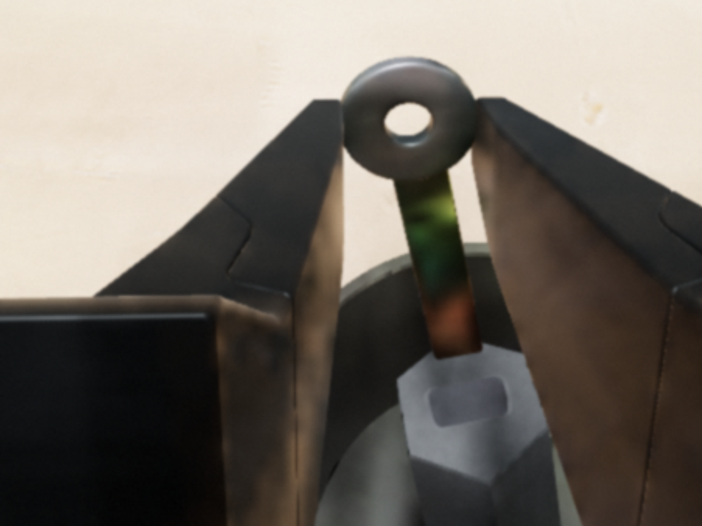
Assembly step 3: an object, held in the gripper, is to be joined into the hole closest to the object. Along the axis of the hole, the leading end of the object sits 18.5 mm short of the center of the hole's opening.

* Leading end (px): x=458, y=354
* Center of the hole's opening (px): x=468, y=401
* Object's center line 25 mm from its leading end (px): x=432, y=235
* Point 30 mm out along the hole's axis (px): x=446, y=279
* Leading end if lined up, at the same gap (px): x=455, y=329
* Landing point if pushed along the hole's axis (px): x=472, y=427
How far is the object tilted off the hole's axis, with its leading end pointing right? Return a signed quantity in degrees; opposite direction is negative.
1
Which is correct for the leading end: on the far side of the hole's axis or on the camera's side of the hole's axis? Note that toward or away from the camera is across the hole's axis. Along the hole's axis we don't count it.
Camera's side
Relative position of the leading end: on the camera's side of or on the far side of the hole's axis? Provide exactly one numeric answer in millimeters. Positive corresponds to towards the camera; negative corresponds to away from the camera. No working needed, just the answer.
4.7
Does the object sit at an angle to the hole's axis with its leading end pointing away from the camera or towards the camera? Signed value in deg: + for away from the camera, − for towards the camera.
-2
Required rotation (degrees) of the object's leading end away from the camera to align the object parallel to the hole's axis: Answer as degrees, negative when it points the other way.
2
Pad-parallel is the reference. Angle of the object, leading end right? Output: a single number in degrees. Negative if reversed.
12
